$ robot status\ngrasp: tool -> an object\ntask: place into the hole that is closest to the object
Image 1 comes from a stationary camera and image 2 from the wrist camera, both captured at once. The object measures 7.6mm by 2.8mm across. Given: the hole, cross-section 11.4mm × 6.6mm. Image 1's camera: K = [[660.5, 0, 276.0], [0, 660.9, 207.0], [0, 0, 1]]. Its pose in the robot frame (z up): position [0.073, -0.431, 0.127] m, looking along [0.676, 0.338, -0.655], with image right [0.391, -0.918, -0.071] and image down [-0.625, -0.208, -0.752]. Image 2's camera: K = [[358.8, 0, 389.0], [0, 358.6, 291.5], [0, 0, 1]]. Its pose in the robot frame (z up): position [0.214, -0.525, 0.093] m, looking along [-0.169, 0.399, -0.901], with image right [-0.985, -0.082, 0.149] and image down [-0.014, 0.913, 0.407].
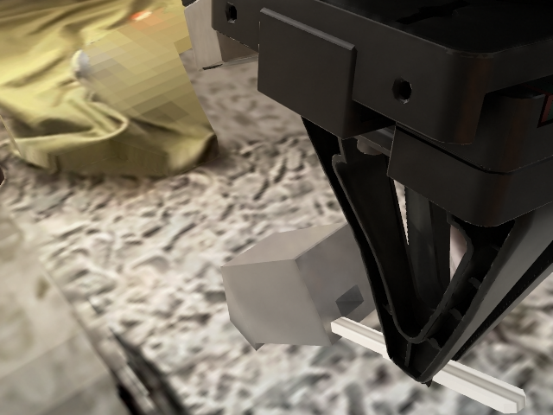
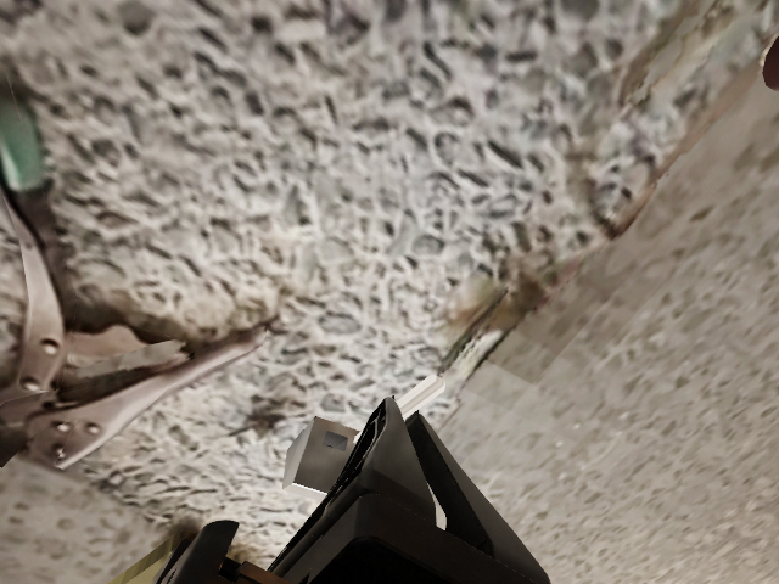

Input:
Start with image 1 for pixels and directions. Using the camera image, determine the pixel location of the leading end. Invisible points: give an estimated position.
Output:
(336, 323)
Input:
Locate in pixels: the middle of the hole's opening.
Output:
(349, 300)
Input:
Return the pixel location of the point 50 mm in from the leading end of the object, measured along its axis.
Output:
(465, 380)
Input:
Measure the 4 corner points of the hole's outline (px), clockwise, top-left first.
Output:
(335, 300), (356, 283), (364, 301), (342, 318)
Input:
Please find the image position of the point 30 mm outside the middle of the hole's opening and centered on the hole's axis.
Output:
(422, 298)
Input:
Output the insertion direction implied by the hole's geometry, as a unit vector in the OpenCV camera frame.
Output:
[-0.62, 0.13, 0.78]
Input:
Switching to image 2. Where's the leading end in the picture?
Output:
(358, 442)
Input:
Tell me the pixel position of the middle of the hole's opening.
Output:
(335, 441)
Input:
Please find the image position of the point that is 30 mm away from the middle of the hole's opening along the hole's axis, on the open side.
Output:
(352, 428)
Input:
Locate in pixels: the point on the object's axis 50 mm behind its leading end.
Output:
(416, 398)
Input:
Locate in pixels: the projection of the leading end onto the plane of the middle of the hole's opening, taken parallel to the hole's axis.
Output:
(357, 442)
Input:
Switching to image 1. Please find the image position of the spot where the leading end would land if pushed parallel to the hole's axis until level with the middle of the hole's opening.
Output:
(332, 323)
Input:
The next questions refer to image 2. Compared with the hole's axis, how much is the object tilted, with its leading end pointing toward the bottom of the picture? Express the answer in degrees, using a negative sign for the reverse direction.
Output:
11.1
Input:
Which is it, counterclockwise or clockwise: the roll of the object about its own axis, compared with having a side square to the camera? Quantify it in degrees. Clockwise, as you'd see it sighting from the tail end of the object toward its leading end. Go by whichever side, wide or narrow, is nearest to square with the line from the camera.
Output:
Counterclockwise, 32.5°
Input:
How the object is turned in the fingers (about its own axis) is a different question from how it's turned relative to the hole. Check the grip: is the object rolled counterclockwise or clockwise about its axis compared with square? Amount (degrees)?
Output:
Counterclockwise, 0.8°
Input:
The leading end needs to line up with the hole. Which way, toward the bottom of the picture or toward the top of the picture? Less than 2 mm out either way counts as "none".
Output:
none
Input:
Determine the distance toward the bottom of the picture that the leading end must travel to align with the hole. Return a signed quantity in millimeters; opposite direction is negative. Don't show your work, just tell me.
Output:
-0.2
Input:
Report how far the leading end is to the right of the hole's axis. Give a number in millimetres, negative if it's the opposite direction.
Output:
10.7
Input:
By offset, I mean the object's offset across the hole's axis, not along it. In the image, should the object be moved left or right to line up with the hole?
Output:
Left
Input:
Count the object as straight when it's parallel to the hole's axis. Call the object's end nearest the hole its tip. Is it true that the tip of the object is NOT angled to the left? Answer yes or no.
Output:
no
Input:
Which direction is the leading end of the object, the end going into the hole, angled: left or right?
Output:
left
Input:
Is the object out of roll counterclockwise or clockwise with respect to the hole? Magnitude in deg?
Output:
Clockwise, 7.1°
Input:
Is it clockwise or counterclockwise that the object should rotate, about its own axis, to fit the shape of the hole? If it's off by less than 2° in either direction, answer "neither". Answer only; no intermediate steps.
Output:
Counterclockwise
